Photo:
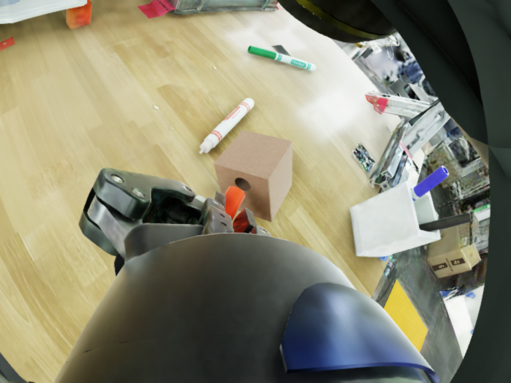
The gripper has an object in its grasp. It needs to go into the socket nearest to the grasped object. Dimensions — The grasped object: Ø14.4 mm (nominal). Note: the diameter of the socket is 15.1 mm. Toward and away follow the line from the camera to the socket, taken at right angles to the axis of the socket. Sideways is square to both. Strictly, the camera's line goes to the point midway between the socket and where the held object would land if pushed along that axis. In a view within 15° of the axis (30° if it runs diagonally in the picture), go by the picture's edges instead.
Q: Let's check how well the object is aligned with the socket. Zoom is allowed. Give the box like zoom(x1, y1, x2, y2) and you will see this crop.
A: zoom(180, 130, 280, 230)
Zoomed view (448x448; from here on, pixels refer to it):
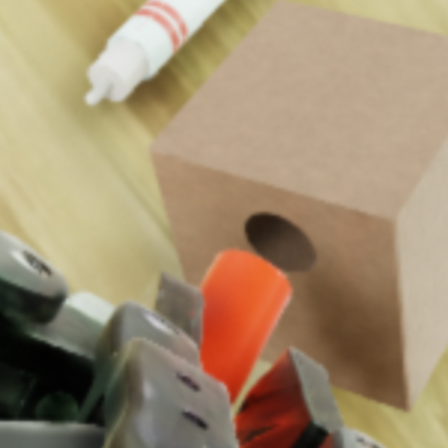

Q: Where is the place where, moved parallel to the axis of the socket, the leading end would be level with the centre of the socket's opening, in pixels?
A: [293, 219]

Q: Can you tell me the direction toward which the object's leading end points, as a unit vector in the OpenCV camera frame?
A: [0.40, -0.79, 0.47]

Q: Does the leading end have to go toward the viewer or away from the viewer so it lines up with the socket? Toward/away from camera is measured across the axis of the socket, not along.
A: away

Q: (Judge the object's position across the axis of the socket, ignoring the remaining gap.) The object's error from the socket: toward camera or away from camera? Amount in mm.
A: Toward camera, 9 mm.

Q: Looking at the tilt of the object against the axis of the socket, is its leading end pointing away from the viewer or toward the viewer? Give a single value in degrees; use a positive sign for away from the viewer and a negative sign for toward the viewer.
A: -6

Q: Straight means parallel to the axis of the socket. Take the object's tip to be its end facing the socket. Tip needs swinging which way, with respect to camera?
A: Away from the camera.

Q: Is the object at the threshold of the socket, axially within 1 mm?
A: no

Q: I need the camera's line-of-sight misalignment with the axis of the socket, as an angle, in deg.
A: 56

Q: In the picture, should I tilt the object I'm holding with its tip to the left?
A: No

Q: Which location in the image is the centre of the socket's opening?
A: [280, 243]

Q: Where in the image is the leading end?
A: [254, 275]

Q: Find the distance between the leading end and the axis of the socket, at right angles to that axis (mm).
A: 9
